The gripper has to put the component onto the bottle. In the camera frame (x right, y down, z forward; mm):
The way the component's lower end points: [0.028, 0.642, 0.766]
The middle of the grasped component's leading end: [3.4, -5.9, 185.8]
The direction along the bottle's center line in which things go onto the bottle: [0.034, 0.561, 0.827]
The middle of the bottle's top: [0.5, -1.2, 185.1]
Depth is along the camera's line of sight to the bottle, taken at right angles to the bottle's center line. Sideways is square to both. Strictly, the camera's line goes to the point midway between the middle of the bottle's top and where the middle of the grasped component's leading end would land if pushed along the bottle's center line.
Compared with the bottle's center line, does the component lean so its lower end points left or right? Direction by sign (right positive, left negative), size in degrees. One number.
-1
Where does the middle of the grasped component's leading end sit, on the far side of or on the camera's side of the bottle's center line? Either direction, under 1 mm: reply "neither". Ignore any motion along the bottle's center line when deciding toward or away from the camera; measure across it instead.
Far side
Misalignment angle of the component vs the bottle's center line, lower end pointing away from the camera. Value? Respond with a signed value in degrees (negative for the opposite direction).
-6
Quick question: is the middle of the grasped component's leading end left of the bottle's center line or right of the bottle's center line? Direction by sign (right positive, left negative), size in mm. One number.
3
